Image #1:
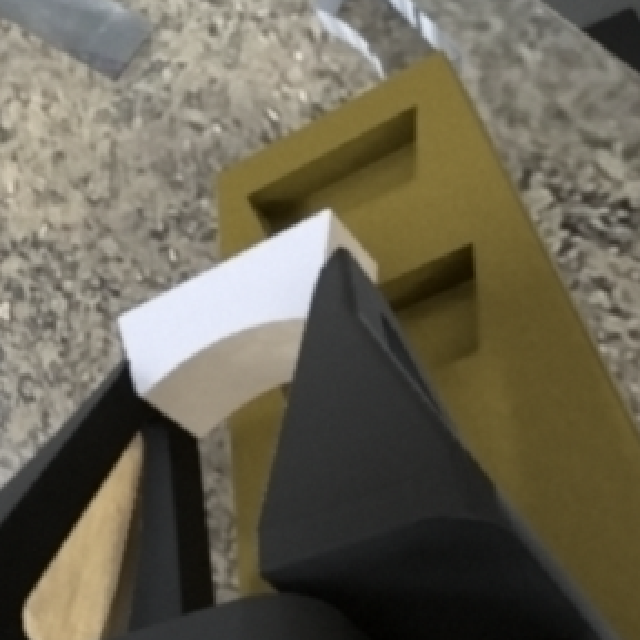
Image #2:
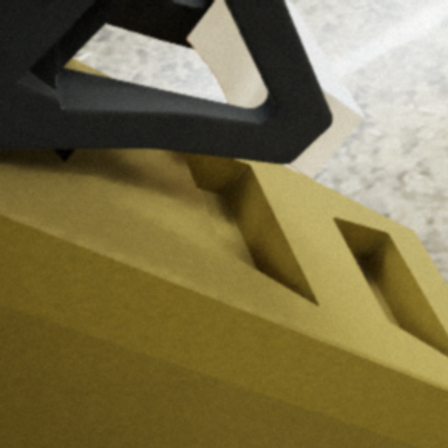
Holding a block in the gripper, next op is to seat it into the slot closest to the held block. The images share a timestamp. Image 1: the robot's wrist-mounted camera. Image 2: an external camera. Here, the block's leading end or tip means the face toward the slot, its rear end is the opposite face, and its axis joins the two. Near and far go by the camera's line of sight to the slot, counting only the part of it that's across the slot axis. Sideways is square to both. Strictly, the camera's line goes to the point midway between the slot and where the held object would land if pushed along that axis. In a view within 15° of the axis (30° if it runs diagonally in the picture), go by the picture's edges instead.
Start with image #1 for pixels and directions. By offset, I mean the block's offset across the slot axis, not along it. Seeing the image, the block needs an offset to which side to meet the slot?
The right
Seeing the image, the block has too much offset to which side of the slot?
The left
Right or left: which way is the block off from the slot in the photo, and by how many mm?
Left, 16.3 mm
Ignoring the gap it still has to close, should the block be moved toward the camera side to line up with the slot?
No
